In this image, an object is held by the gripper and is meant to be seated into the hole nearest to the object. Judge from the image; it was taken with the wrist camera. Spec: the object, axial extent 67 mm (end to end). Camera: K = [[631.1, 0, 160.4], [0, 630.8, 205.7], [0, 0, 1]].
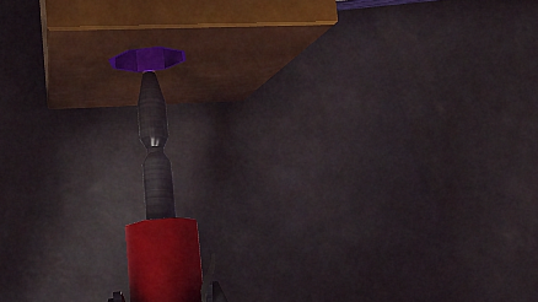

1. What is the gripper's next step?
Swing the object's tail end 7° away from the viewer, pivoting on its leading end. Move the object 7.9 mm away from the viewer. Then slide it straight in.
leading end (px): (148, 73)
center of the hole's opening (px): (147, 60)
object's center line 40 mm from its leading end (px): (164, 263)
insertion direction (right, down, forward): [-0.09, -0.99, 0.07]
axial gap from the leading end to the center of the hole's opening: 5.3 mm
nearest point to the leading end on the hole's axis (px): (149, 83)
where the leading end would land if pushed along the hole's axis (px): (146, 48)
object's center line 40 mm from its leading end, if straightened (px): (165, 264)
